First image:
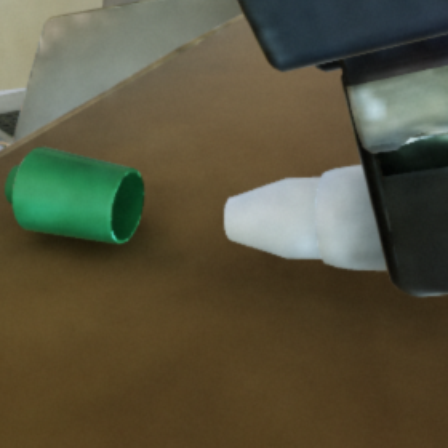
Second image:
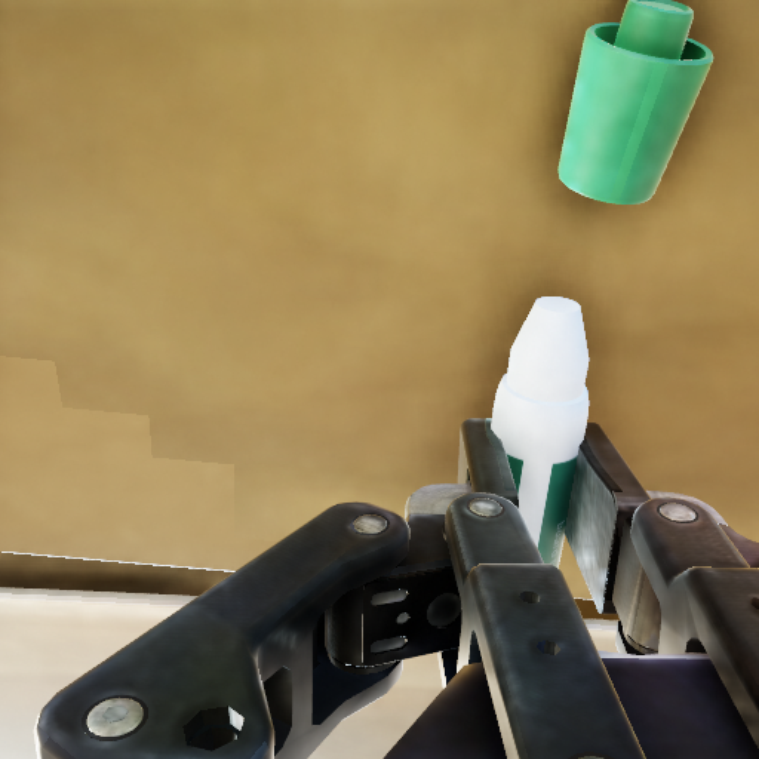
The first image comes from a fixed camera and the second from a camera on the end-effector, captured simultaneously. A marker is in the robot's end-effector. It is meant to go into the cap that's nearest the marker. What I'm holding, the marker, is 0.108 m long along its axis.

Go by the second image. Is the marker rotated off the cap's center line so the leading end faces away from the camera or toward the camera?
away
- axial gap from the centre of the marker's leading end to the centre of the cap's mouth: 22.6 mm
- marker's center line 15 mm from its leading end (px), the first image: (317, 218)
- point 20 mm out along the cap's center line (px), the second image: (572, 285)

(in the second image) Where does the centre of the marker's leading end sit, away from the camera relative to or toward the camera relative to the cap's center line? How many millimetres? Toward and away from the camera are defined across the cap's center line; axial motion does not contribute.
3.6 mm toward
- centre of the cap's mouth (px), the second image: (605, 183)
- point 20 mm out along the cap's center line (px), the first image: (221, 225)
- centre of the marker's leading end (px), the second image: (558, 304)
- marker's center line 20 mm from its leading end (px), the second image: (541, 401)
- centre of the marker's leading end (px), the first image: (231, 219)
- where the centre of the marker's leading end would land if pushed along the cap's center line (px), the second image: (593, 188)
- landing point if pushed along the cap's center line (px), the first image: (121, 198)
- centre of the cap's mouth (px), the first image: (127, 206)

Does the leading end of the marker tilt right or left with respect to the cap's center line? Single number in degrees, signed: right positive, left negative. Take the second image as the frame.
-7

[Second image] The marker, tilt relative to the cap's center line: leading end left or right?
left
